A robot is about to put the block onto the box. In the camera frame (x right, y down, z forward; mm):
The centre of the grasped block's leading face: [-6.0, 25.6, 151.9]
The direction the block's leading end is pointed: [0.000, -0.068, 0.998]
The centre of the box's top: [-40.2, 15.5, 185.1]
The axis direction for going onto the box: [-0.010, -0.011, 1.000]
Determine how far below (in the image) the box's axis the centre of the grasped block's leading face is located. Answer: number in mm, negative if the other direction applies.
10

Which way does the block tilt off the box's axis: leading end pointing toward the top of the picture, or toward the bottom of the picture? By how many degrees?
Up, 3°

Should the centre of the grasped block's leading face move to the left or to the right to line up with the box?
Left

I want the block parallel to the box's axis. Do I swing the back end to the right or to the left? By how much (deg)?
Right, 1°
